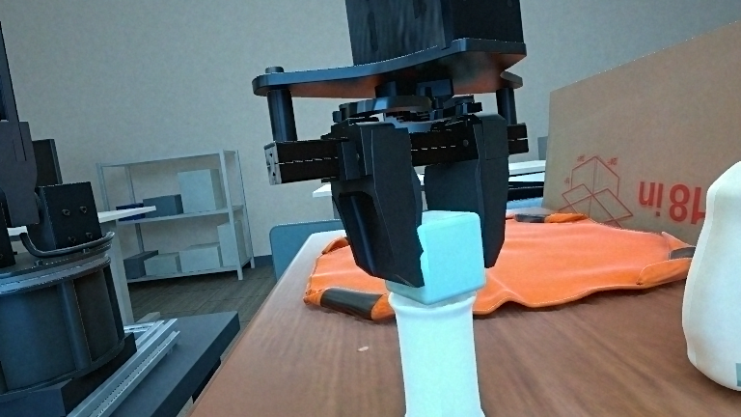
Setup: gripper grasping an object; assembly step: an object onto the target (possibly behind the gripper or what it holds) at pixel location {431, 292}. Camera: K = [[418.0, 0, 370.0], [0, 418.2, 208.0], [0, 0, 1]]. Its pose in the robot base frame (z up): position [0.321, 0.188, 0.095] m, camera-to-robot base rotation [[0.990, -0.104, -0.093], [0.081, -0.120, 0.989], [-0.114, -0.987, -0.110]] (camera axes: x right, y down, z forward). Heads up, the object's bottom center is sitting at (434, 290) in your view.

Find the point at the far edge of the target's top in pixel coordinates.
(430, 279)

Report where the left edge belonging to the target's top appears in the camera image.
(387, 295)

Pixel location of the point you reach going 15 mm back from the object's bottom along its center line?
(429, 246)

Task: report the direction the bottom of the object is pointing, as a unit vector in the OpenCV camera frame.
[0.12, 0.99, 0.10]

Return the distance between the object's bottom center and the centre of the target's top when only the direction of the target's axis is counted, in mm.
1.2

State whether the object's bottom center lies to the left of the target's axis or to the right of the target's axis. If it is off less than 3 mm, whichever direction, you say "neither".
neither

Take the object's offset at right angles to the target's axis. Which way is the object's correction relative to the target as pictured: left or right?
Left

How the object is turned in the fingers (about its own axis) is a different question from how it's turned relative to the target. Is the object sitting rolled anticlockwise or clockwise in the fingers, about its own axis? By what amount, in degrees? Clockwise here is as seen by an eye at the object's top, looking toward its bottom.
3° clockwise

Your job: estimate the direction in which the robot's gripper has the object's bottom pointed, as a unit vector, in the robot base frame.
[0.01, -0.01, -1.00]

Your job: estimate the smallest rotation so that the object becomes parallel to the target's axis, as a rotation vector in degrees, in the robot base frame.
[1, 0, 0]

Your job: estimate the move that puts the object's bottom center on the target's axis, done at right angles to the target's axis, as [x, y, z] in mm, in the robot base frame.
[-1.1, 1.5, 0.0]

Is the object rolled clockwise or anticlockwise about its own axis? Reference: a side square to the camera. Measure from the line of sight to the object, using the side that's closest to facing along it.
anticlockwise
